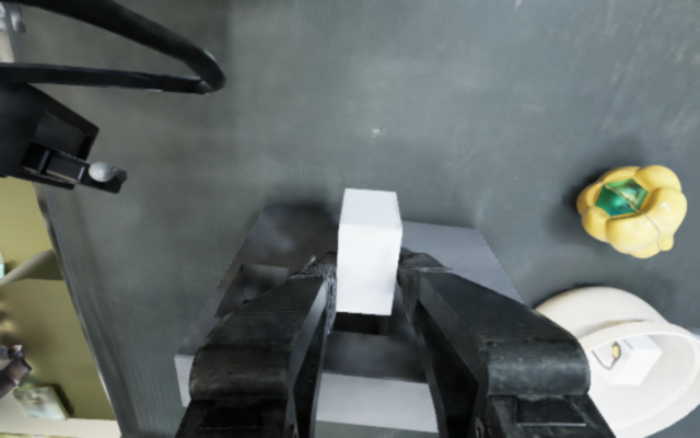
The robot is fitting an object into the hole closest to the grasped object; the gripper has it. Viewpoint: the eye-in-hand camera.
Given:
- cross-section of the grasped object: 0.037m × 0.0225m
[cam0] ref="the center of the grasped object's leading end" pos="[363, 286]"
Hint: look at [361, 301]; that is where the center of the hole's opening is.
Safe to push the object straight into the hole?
No. Tilt the object's rear end 3° to the right, pivoting on its leading end. Then guide it straight in.
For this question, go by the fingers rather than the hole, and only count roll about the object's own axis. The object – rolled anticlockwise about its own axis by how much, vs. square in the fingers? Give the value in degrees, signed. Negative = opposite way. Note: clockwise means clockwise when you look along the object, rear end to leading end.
-3
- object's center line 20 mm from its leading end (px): [366, 247]
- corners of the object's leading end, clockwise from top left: [341, 261], [386, 264], [390, 317], [334, 313]
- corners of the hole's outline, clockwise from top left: [338, 273], [384, 278], [389, 336], [331, 330]
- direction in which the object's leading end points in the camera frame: [-0.06, 0.89, 0.45]
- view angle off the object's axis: 52°
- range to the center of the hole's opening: 16.0 cm
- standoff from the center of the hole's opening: 8.6 mm
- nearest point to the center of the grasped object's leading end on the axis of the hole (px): [363, 286]
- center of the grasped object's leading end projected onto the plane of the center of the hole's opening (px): [360, 301]
